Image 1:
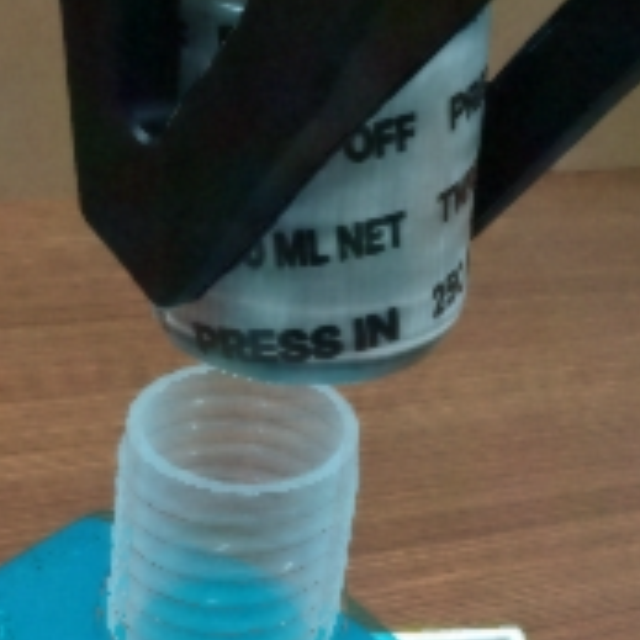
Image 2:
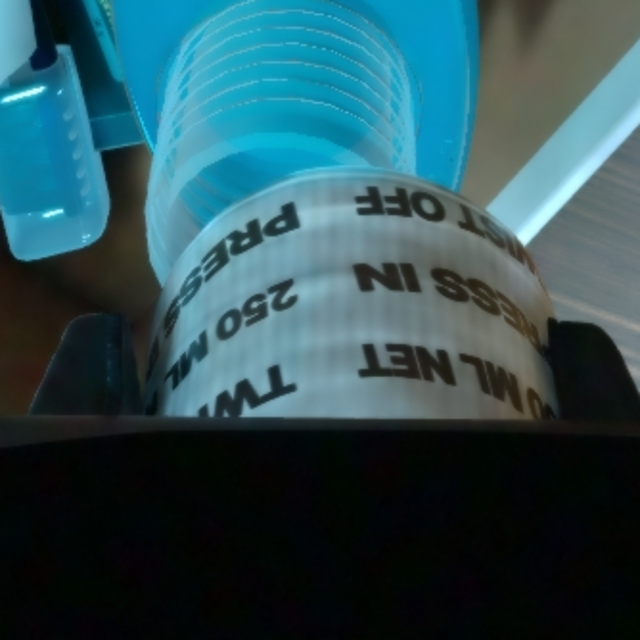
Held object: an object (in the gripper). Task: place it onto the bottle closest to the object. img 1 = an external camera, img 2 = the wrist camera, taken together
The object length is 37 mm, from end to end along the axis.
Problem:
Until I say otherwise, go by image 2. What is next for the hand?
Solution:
Tilt the object's back end 3° away from the camera, pivoting on its leading end. Move the object 6.5 mm left. Then push it straight on.
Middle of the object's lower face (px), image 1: [303, 315]
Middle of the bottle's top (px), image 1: [245, 422]
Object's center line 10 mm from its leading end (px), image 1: [310, 226]
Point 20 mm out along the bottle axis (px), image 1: [264, 249]
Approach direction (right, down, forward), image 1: [-0.16, 0.92, 0.35]
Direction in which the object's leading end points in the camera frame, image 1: [-0.12, 0.94, 0.31]
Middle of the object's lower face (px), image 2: [352, 318]
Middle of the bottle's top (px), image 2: [279, 245]
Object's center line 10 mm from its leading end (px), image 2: [353, 392]
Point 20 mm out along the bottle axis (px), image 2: [268, 395]
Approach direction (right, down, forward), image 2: [0.01, -0.60, 0.80]
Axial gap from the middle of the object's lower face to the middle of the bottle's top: 10.5 mm
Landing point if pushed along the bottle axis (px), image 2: [353, 244]
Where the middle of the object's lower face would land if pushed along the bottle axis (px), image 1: [292, 401]
